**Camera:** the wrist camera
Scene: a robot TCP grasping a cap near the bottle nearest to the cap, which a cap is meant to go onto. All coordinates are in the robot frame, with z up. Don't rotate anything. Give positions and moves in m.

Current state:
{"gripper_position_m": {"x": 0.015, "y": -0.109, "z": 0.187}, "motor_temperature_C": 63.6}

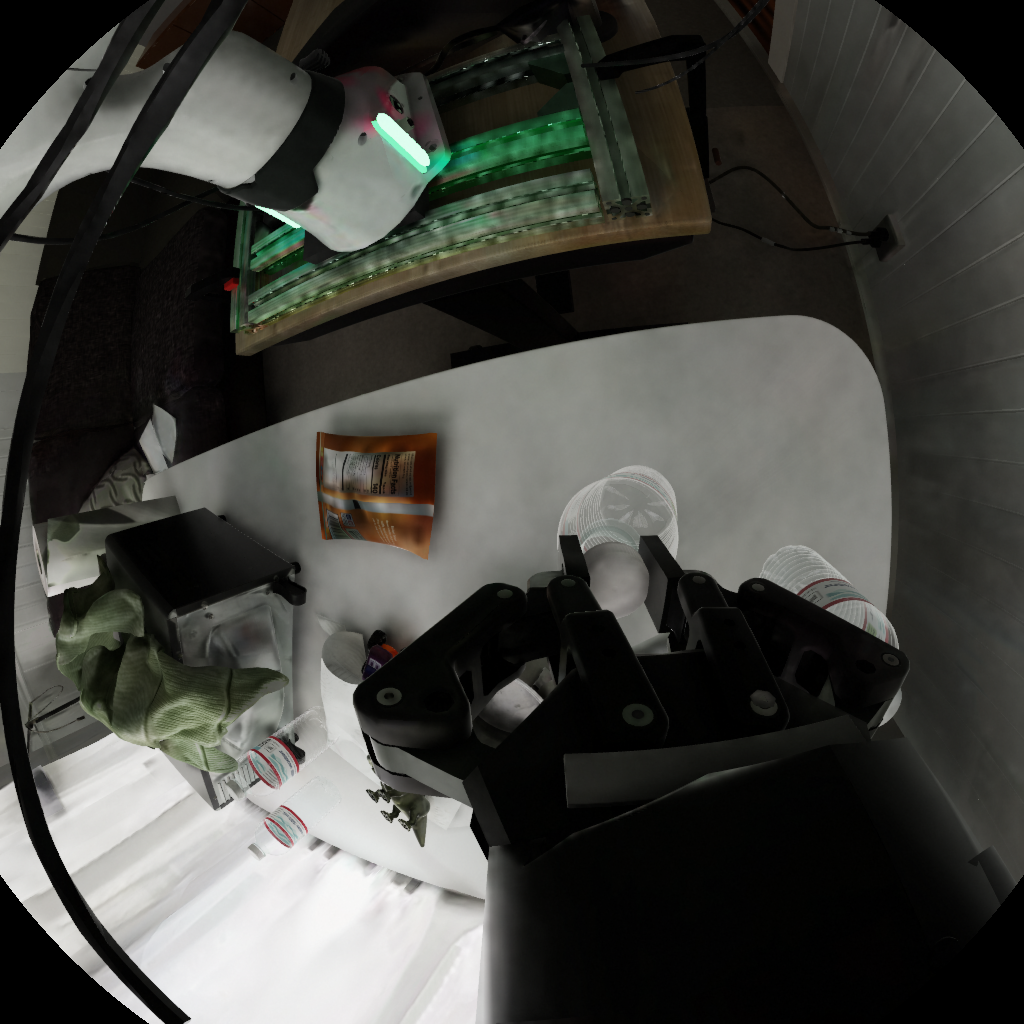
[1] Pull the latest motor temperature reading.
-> 63.6 C
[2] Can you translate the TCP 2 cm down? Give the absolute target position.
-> {"x": 0.015, "y": -0.109, "z": 0.167}
